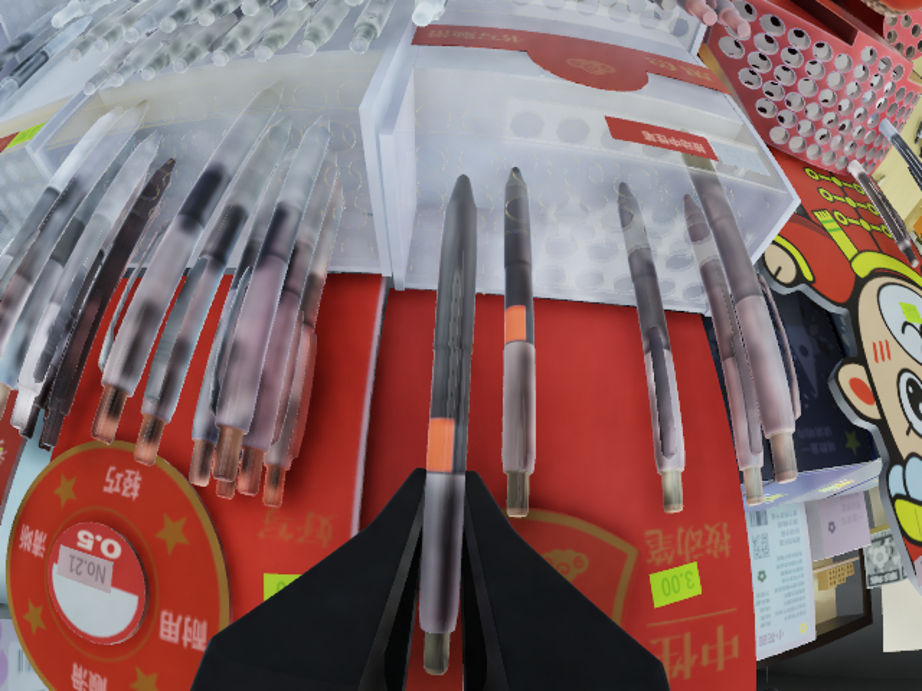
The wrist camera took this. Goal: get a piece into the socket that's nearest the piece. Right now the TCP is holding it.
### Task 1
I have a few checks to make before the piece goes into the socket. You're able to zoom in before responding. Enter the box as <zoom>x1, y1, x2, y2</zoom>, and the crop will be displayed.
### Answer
<zoom>410, 130, 570, 290</zoom>
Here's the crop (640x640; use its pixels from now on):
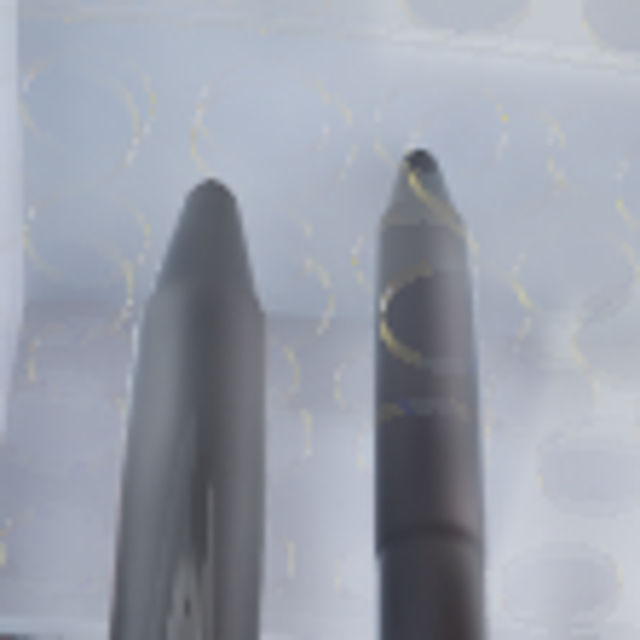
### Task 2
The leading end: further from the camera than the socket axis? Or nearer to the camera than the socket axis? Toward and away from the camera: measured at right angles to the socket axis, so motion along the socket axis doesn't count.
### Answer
further
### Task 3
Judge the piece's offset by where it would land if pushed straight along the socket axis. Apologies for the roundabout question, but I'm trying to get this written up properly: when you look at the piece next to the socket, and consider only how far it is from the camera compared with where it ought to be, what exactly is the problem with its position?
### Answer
It's too far from the camera
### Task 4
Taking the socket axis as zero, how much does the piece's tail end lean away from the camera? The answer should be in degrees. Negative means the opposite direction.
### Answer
14
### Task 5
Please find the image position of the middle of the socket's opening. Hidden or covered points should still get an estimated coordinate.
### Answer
(272, 147)
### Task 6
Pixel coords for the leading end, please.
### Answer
(211, 188)
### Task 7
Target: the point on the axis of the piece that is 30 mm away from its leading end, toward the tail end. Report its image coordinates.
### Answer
(191, 514)
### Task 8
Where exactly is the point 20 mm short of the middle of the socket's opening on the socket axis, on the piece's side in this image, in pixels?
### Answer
(268, 309)
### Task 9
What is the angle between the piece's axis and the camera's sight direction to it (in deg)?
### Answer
51°
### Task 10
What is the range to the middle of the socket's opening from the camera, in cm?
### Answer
14.5 cm
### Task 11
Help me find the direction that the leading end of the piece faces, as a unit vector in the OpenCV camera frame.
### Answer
[0.05, -0.96, 0.29]
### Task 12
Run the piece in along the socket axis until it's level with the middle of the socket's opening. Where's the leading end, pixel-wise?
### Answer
(212, 172)
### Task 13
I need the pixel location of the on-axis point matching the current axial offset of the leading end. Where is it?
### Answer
(272, 162)
